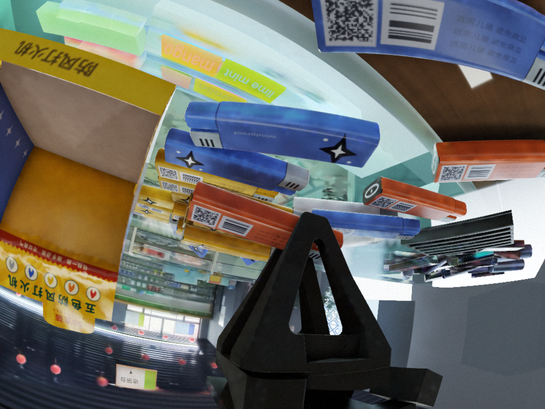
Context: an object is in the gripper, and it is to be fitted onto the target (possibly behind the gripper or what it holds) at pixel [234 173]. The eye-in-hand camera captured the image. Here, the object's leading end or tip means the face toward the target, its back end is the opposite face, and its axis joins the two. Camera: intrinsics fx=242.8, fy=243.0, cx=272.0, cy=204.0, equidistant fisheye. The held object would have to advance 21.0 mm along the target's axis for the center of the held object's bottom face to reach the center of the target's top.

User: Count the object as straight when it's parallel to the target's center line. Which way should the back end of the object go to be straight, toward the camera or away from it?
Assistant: Away from the camera, by 13.8°.
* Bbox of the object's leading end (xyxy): [193, 178, 344, 244]
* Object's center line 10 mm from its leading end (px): [266, 233]
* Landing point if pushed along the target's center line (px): [274, 181]
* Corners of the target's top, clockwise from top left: [163, 143], [308, 186], [290, 198], [164, 163]
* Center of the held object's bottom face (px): [269, 216]
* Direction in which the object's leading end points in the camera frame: [0.14, -0.82, 0.55]
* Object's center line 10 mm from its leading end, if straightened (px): [266, 234]
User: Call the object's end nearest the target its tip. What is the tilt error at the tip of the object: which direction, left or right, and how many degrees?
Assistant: Right, 2.1°
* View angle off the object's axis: 59.3°
